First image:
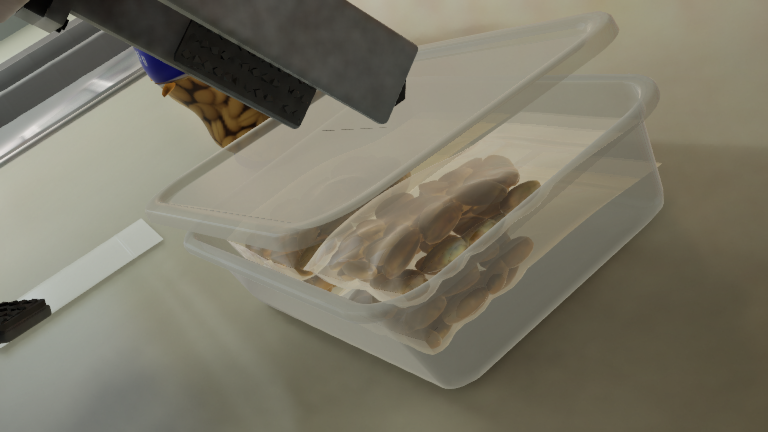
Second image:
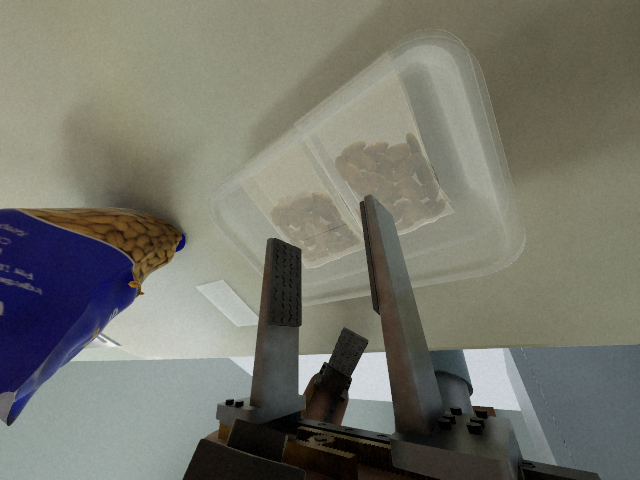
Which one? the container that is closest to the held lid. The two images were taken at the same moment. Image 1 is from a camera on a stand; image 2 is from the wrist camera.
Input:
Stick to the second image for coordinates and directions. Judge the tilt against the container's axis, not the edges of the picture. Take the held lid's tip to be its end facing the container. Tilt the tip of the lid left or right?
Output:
Left

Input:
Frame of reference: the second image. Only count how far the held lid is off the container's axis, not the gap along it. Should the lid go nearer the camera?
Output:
Yes

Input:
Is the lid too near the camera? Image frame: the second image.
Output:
No

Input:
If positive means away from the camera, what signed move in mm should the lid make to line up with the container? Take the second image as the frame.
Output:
-5 mm
